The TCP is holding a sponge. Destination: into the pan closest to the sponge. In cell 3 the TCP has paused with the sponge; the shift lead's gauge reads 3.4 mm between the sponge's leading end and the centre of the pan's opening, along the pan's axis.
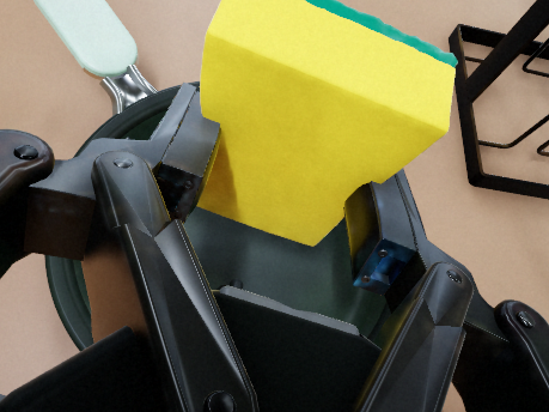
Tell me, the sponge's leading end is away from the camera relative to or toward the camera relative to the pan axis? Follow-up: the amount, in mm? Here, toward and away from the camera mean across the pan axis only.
away, 10.2 mm
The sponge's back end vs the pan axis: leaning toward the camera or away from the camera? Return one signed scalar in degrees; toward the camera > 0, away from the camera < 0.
0.3
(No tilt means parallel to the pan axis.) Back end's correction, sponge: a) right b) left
b
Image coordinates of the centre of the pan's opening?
(244, 220)
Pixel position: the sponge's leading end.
(259, 200)
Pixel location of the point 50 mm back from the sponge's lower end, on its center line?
(294, 146)
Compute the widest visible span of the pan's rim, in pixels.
347 px
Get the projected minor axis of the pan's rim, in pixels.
318 px
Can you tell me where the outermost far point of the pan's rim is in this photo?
(284, 95)
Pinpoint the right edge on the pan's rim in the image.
(403, 270)
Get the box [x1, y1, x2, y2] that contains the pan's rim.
[59, 86, 403, 408]
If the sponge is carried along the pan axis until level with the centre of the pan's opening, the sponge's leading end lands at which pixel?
(258, 203)
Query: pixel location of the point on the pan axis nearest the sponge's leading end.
(245, 217)
